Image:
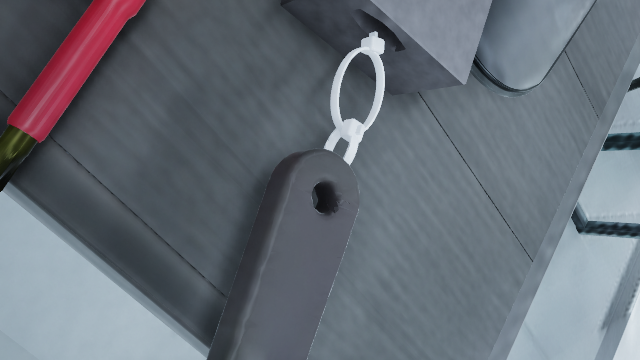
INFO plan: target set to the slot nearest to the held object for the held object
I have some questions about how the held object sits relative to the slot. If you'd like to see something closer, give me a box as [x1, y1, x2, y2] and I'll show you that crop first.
[240, 0, 510, 270]
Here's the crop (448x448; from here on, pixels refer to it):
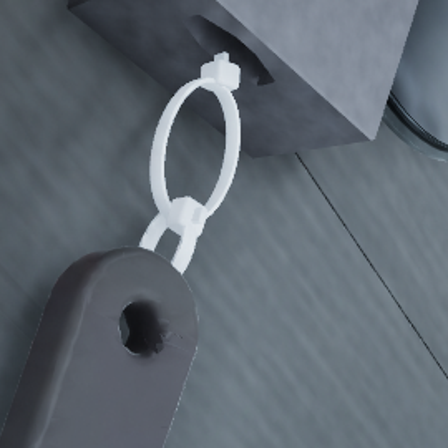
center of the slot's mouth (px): (229, 51)
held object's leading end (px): (226, 57)
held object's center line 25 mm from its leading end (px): (179, 199)
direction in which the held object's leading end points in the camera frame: [0.31, -0.90, 0.30]

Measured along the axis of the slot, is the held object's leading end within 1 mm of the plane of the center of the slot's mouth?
yes
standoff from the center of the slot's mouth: 0.1 mm
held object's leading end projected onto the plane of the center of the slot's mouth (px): (227, 57)
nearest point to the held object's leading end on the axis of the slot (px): (229, 52)

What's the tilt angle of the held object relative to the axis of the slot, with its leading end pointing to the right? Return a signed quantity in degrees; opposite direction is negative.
-2

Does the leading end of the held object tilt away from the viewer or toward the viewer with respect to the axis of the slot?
away

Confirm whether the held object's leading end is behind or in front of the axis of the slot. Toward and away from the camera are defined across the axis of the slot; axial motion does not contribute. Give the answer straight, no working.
behind
